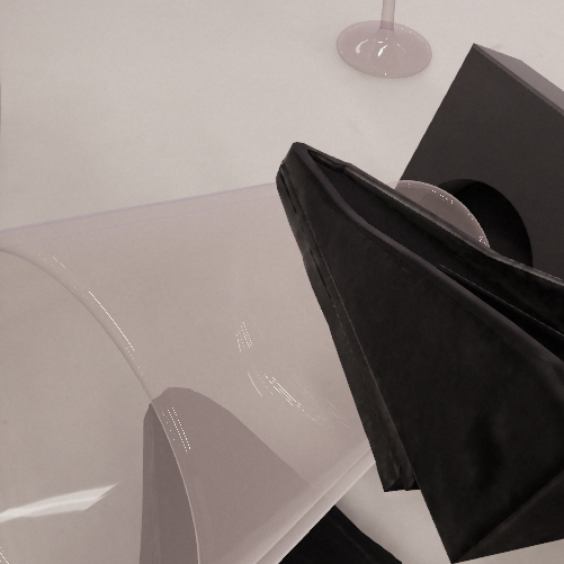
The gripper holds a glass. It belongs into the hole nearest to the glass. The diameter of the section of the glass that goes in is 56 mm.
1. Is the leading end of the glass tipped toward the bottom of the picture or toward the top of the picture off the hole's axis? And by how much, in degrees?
up, 10 deg
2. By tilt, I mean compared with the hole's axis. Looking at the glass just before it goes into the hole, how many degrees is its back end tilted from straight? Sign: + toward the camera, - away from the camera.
+11°
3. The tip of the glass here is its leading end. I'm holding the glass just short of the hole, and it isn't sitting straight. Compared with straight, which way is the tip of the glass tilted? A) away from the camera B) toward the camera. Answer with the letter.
A
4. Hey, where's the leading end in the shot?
(415, 266)
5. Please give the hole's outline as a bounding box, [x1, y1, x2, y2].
[402, 179, 532, 339]
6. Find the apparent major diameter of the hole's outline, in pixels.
161 px
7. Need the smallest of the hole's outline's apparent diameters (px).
129 px
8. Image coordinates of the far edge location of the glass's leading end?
(348, 279)
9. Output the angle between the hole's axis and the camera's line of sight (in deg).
37 deg
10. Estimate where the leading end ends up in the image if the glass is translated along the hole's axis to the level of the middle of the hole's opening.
(462, 259)
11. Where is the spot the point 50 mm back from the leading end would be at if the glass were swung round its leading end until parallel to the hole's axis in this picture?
(284, 285)
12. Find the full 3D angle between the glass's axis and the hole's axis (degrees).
15 deg
